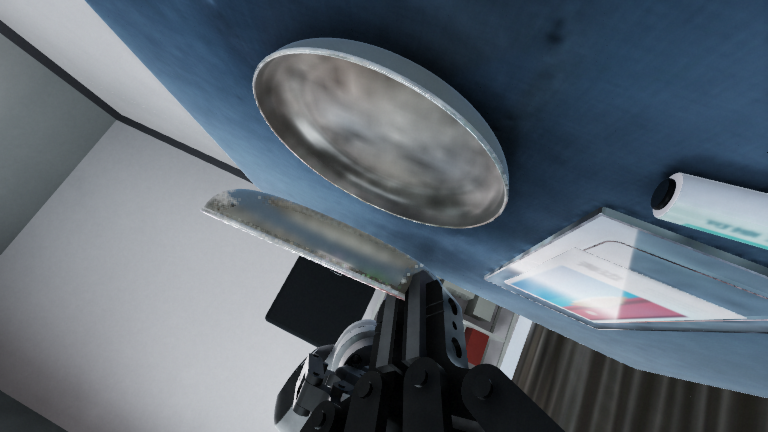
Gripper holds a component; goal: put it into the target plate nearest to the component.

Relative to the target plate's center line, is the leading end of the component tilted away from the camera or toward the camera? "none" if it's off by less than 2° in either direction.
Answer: Toward
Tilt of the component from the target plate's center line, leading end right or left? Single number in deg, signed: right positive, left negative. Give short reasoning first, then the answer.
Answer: Leading end at (341, 235)
10 mm back along its center line: (334, 251)
If it were straight, that would be at (333, 250)
The difference has a component of 1.0 px right
At about 1.81 px/mm, that's 1.0 / 1.81 = 0.6 mm
Its back end leans asin(0.6 / 10) = 3° that way, so its leading end points left
=> -3
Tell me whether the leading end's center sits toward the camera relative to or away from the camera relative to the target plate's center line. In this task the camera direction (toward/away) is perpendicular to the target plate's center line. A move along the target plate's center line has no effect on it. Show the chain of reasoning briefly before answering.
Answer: Leading end at (341, 235), target plate at (374, 164)
Gap along the axis ≈ 36.8 mm
Pushed straight in, it lands at (370, 180)
Its miss has a component of 16.4 px away from the camera
Scale that way ≈ 0.68 px/mm
Offset = 16.4 / 0.68 = 24.1 mm
=> Away
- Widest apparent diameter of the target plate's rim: 277 px
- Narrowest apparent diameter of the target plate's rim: 122 px
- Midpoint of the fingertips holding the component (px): (418, 302)
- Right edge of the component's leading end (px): (429, 274)
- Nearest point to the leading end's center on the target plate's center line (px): (341, 225)
